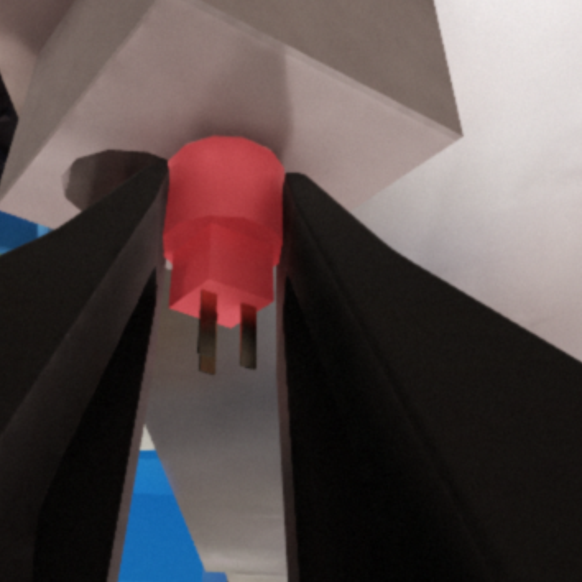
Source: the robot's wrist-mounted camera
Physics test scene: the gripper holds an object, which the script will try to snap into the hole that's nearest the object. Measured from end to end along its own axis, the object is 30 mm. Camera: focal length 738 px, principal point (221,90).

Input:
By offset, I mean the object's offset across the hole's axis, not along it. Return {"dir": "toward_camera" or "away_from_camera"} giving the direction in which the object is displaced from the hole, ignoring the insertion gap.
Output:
{"dir": "toward_camera"}

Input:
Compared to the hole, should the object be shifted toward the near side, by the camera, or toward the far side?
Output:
Toward the far side, 9 mm.

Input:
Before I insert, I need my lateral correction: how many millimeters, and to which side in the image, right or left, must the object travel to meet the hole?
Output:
14 mm, left
